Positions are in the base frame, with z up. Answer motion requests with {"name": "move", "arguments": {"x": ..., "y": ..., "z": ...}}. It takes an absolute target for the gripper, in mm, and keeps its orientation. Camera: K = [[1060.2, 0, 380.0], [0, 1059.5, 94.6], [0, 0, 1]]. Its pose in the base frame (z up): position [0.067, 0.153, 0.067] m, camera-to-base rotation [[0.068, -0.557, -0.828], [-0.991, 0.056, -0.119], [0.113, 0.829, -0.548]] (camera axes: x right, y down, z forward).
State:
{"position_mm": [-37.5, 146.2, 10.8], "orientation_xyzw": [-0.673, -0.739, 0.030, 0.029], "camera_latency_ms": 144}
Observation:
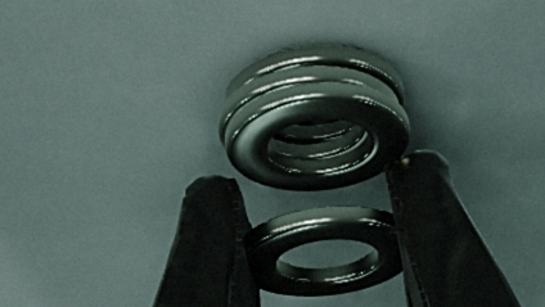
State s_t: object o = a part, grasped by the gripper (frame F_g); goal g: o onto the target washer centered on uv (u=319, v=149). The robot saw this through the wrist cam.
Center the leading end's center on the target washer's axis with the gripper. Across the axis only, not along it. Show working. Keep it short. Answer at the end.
Now at [-37.5, 146.2, 10.8]
Move by [8.1, 0.3, 0.0]
x: -37.5 + 8.1 = -29.4
y: 146.2 + 0.3 = 146.5
z: 10.8 + 0.0 = 10.8
Answer: {"name": "move", "arguments": {"x": -29.4, "y": 146.5, "z": 10.8}}

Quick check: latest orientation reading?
[-0.673, -0.739, 0.030, 0.029]

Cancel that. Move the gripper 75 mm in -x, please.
{"name": "move", "arguments": {"x": -112.5, "y": 146.2, "z": 10.8}}
